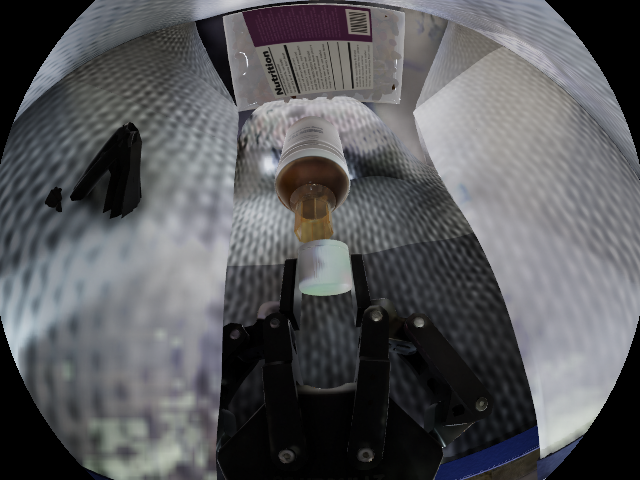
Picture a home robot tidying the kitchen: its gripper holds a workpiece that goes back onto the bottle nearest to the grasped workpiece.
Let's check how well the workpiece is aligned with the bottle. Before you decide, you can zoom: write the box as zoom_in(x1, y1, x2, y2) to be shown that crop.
zoom_in(280, 190, 400, 310)
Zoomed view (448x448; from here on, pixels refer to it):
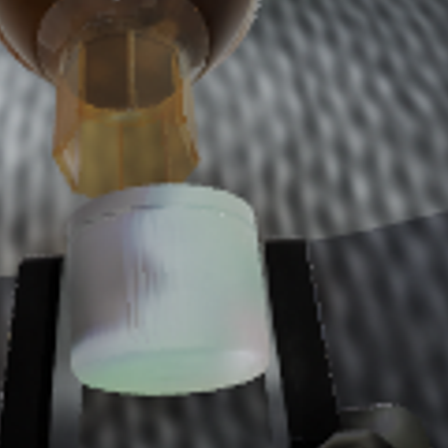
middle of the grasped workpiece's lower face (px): (160, 224)
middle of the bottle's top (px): (126, 159)
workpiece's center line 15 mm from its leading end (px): (164, 314)
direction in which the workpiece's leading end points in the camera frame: [-0.03, -0.90, 0.43]
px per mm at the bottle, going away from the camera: 4.1
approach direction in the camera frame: [-0.03, -0.73, 0.68]
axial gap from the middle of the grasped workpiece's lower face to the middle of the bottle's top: 16.9 mm
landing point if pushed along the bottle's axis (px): (156, 150)
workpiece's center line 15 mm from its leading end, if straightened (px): (164, 301)
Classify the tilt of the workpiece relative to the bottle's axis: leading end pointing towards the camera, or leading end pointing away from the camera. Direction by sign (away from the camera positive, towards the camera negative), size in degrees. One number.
-18
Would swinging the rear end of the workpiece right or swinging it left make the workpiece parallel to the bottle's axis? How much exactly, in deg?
0°
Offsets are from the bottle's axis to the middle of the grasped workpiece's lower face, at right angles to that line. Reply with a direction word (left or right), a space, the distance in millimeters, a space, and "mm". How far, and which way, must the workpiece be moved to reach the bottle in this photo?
left 5.4 mm
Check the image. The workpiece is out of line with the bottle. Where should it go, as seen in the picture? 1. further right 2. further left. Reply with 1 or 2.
2
